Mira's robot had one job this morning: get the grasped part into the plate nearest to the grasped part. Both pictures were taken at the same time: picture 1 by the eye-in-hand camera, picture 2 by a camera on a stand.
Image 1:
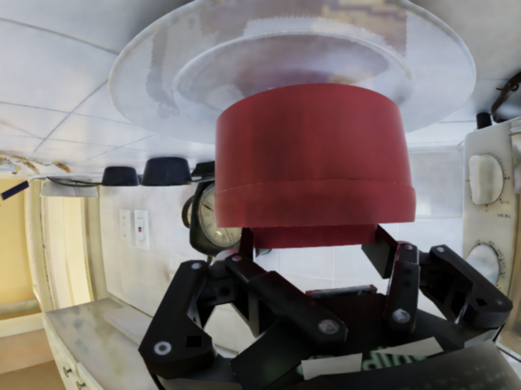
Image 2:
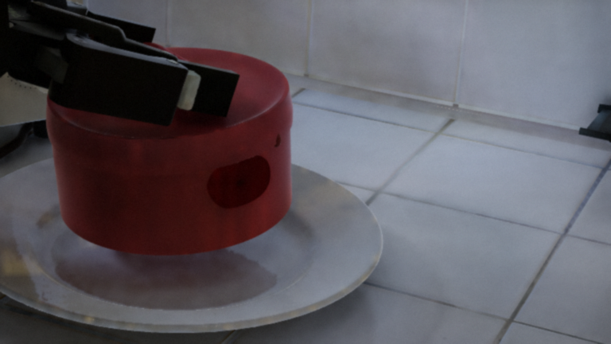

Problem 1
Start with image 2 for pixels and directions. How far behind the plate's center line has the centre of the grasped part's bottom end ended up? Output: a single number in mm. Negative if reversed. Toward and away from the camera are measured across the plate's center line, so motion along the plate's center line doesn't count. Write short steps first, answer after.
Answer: Image 2: leading end at (177, 199), plate at (172, 223)
Image 1: leading end at (308, 129), plate at (293, 113)
Let g be the gap along the axis, d the offset away from image 2's camera, and s the offset to the right in image 2
s ≈ 2.0 mm
In image 2 it looks 12.4 mm out along the axis: 0.9 g + 0.43 d = 12.4
In image 1 it looks 9.1 mm across the axis (right is positive): 0.78 d - 0.63 s = 9.1
Solving: g = 7.4 mm, d = 13.3 mm
Answer: 13.3
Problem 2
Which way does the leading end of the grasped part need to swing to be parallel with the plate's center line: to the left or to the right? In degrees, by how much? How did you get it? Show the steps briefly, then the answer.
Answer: Leading end at (177, 199)
30 mm back along its center line: (173, 146)
If it were straight, that would be at (178, 145)
The difference has a component of 5.2 px to the left
At about 2.0 px/mm, that's 5.2 / 2.0 = 2.6 mm
Its rear end leans asin(2.6 / 30) = 5° that way, so its leading end points to the right
Answer: left, 5°
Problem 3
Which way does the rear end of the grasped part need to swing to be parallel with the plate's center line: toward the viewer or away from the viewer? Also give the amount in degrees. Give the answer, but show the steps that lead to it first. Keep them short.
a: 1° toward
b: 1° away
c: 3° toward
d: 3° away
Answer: If it were straight, the grasped part would be seen about 66° from end-on
It's seen about 63° from end-on
Its rear end leans 66 - 63 = 3° toward the viewer, so its leading end points away from the viewer
Answer: d
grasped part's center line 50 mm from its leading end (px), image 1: (313, 207)
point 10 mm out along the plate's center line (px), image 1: (294, 129)
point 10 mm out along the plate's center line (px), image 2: (172, 205)
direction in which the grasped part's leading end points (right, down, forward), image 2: [0.02, 0.90, 0.44]
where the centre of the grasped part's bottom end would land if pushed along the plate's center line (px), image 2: (176, 212)
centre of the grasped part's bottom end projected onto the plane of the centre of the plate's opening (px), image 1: (308, 118)
